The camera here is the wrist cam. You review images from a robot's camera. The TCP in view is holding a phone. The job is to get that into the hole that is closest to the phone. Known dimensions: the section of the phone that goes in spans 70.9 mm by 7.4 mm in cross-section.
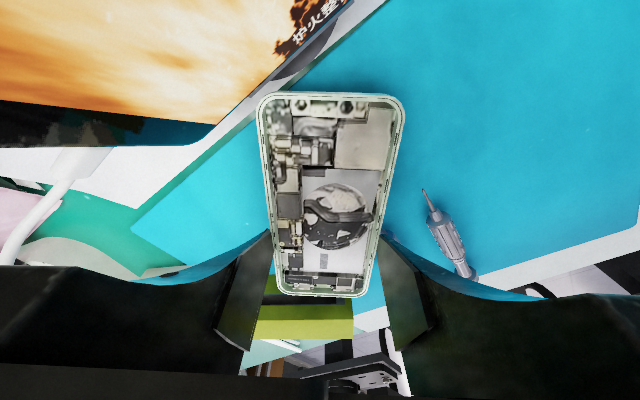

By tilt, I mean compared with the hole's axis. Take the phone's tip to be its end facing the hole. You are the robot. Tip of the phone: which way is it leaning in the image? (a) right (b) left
b
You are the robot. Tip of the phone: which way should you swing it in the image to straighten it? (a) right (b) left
a
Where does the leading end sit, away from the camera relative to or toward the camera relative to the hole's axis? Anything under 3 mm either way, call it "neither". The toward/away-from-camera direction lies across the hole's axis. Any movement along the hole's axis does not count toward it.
Toward
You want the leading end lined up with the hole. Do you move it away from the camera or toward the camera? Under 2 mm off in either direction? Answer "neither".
Away
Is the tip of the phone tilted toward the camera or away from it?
toward
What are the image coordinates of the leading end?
(321, 292)
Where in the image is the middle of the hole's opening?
(294, 299)
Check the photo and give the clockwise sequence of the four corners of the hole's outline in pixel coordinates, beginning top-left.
(254, 295), (335, 293), (336, 303), (251, 305)
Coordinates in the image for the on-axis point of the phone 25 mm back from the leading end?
(322, 272)
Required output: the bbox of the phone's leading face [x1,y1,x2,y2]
[285, 287, 357, 298]
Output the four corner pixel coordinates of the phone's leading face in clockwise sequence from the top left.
(286, 287), (356, 290), (357, 298), (285, 295)
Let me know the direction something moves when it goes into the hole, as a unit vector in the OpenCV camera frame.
[0.07, 0.81, 0.58]
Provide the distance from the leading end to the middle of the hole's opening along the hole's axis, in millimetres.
11.0
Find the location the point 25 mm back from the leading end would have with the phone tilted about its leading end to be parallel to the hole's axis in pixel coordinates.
(319, 274)
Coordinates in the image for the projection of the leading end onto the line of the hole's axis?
(292, 292)
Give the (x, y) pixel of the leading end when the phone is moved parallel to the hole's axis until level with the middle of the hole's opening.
(322, 299)
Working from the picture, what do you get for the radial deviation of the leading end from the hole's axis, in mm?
24.3
